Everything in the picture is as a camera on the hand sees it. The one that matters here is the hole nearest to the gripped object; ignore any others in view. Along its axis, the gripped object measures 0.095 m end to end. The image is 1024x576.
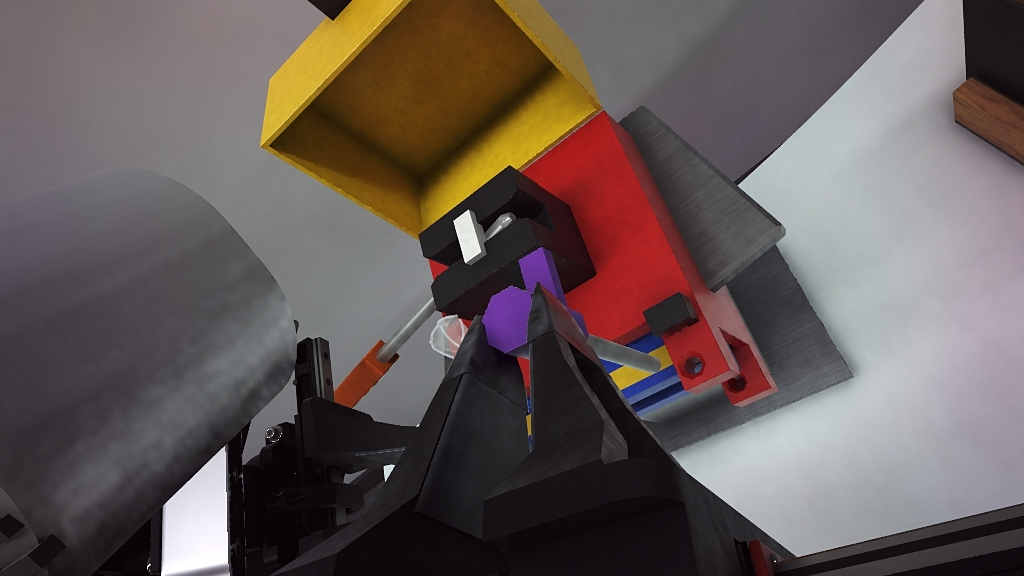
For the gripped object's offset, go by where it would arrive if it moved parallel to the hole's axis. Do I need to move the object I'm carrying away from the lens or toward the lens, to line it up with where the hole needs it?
I need to move it away from the lens.
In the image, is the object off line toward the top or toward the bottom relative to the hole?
Toward the bottom
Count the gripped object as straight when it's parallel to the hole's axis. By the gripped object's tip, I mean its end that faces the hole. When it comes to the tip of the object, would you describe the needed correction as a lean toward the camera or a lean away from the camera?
Toward
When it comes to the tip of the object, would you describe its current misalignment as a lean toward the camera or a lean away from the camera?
Away
